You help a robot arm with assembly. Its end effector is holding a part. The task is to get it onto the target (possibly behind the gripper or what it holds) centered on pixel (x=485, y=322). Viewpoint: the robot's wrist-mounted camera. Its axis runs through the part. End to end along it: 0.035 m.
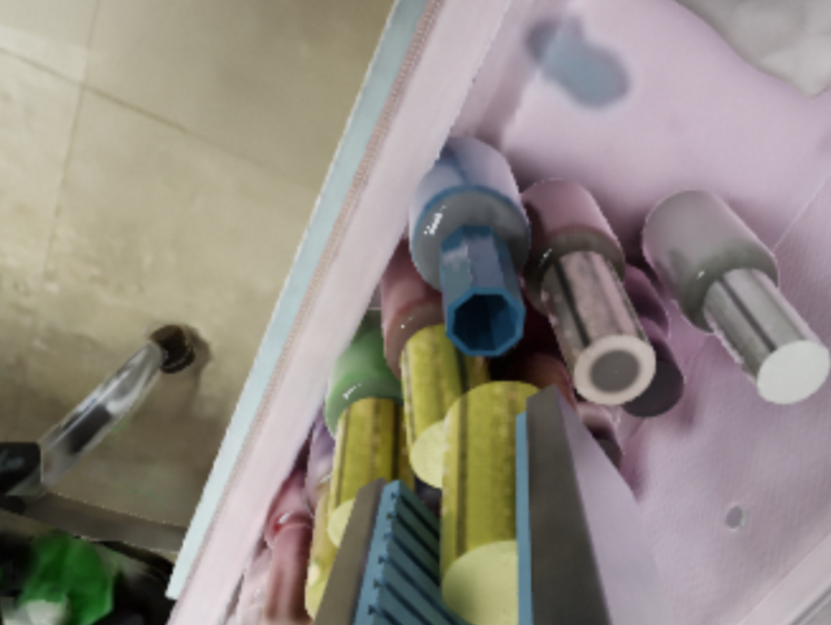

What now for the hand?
Swing the part's tail end 4° right and 3° to the near side, pivoting on its leading end. Move the part 6.8 mm to the near side. Then push it straight on.

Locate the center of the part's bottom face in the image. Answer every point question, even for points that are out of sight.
(504, 428)

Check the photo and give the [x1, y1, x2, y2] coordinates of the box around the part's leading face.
[444, 379, 564, 472]

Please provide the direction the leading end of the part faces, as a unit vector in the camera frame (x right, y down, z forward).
[-0.03, -0.63, 0.77]

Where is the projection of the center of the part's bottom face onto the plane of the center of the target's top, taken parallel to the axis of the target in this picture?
(490, 351)

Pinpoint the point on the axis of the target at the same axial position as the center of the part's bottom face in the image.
(498, 396)
